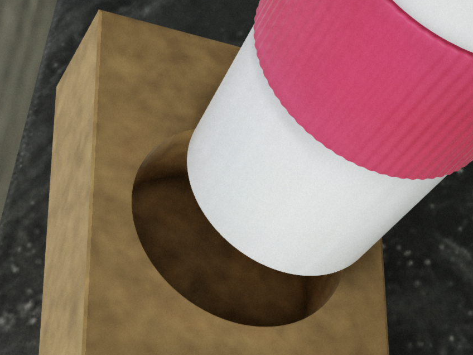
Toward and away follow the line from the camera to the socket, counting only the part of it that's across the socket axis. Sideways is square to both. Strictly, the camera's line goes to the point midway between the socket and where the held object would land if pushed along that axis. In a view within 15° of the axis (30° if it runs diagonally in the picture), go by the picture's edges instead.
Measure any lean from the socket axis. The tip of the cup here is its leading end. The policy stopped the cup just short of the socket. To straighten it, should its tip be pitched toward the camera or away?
Its tip should be pitched away from the camera.

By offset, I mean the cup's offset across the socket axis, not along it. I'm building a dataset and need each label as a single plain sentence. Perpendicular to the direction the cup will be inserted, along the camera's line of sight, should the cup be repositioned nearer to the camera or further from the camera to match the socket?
It should be repositioned nearer to the camera.

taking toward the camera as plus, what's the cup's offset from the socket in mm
-19 mm

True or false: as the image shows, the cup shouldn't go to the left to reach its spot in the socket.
False

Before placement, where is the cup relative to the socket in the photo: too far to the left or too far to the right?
It's too far to the right.

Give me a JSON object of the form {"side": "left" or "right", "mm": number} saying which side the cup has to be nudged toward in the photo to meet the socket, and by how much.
{"side": "left", "mm": 3}
